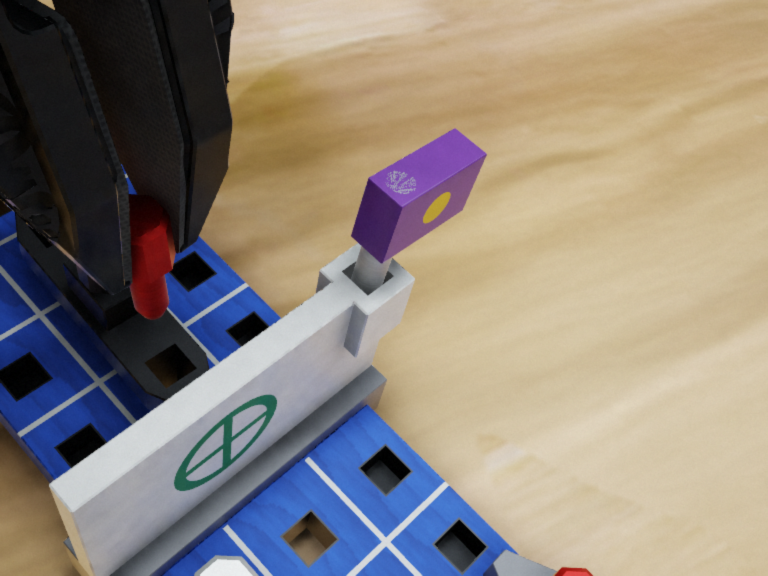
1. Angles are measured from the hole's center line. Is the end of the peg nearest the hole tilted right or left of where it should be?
right
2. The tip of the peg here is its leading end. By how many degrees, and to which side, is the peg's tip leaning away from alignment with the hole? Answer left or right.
4 degrees, right
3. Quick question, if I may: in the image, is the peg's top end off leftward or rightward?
It is off 4° leftward.
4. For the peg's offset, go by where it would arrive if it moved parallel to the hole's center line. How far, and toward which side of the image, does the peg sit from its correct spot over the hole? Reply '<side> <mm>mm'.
left 2mm
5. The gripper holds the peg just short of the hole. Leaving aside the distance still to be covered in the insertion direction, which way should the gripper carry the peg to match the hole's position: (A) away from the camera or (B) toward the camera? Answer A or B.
B
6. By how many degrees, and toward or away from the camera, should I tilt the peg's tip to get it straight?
4 degrees, away from the camera.
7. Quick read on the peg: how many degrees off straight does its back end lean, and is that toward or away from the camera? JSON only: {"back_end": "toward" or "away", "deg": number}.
{"back_end": "away", "deg": 4}
